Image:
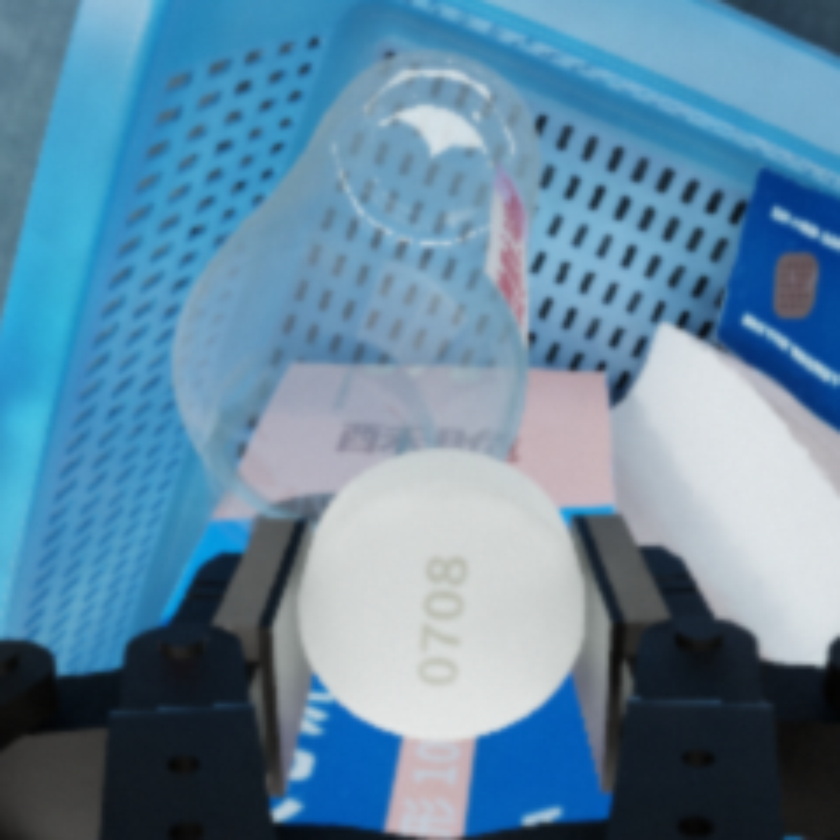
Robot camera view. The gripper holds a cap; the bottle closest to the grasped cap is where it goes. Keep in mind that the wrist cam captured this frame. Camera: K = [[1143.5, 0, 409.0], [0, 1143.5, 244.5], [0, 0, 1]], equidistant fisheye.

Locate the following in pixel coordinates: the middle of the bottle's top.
[302, 495]
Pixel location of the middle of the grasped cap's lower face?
[441, 570]
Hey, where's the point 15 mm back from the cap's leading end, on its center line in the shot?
[442, 617]
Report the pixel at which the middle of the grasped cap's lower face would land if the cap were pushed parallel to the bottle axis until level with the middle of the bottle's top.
[445, 549]
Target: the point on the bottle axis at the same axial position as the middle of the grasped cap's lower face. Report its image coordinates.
[294, 515]
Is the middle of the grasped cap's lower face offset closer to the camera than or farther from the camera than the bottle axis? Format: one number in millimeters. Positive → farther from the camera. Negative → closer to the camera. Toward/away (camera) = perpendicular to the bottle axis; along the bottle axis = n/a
2
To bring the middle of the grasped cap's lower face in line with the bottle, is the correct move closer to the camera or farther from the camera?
closer
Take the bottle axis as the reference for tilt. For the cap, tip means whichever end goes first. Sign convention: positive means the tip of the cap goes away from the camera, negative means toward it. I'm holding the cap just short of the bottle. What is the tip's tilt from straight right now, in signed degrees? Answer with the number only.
15
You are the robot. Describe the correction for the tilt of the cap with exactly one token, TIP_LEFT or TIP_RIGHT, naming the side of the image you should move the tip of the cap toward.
TIP_RIGHT
